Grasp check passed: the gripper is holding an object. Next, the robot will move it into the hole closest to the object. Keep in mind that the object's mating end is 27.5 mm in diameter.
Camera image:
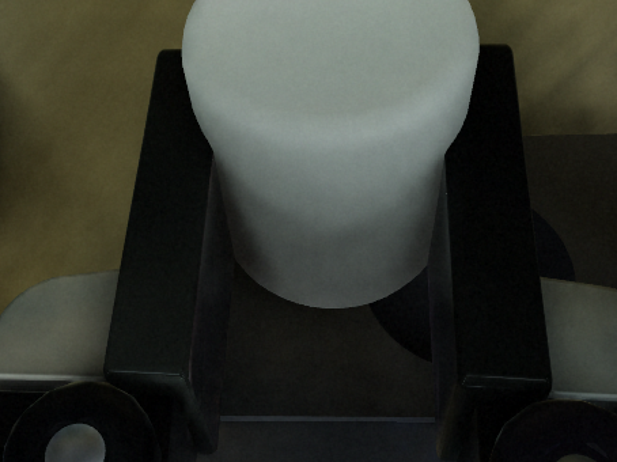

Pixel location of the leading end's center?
(331, 217)

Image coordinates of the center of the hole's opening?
(465, 271)

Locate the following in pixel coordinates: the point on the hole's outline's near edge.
(454, 370)

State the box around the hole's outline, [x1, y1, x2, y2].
[358, 183, 576, 372]

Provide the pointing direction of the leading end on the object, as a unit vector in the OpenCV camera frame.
[0.10, 0.61, 0.78]

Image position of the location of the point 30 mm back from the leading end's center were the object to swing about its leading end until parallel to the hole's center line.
(335, 48)

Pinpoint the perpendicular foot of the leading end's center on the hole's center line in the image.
(489, 191)

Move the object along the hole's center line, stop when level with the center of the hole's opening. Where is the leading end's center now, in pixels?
(329, 294)

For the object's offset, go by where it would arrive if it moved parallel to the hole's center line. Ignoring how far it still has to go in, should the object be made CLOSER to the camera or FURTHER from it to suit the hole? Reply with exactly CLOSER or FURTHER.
FURTHER

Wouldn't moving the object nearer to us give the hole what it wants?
No

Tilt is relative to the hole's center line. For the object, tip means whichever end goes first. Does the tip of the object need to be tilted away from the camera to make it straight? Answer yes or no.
yes

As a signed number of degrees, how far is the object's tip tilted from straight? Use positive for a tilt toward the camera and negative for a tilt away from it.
+2°

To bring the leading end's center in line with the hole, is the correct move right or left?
right

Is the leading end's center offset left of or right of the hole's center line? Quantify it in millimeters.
left, 18 mm

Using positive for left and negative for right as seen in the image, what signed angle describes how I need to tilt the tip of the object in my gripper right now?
2°

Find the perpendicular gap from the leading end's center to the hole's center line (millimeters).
20 mm
